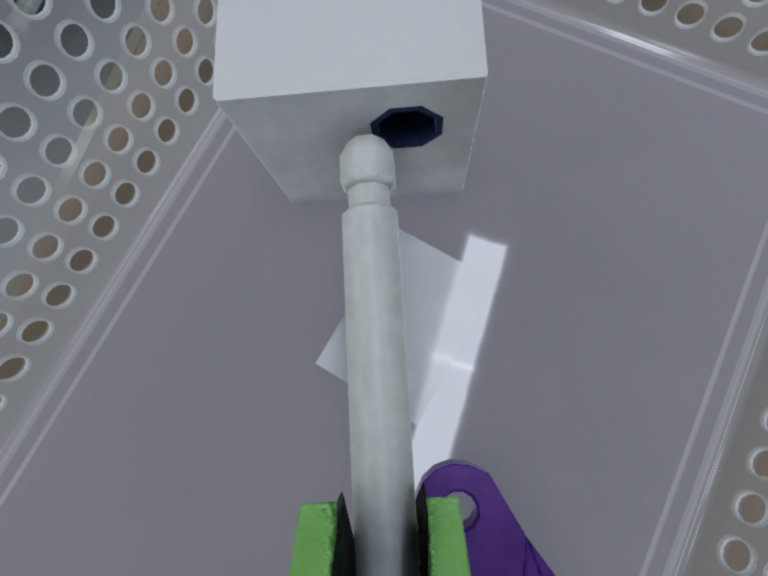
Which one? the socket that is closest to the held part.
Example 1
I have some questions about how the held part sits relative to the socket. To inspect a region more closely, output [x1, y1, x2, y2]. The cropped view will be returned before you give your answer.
[230, 30, 500, 300]
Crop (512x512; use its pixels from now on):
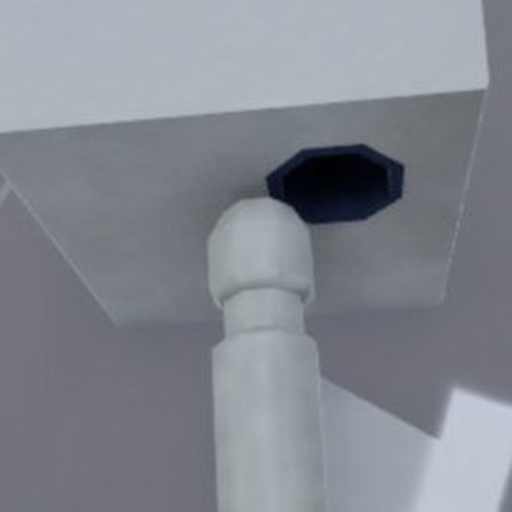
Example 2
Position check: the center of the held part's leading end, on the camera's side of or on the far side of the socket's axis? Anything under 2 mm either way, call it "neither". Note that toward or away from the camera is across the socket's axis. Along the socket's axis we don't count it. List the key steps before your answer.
Leading end at (259, 214), socket at (335, 187)
Gap along the axis ≈ 5.2 mm
Pushed straight in, it lands at (258, 176)
Its miss has a component of 14.7 px towards the camera
Scale that way ≈ 4.59 px/mm
Offset = 14.7 / 4.59 = 3.2 mm
Answer: camera's side
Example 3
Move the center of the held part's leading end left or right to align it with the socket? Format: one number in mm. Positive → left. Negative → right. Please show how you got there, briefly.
Leading end at (259, 214), socket at (335, 187)
Gap along the axis ≈ 5.2 mm
Pushed straight in, it lands at (258, 176)
Its miss has a component of 76.9 px left
Scale that way ≈ 8.02 px/mm
Offset = 76.9 / 8.02 = 9.6 mm
Answer: -9.6
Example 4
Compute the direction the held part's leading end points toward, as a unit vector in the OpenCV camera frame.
[-0.05, -0.98, 0.19]
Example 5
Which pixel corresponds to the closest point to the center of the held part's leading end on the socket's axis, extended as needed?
(337, 225)
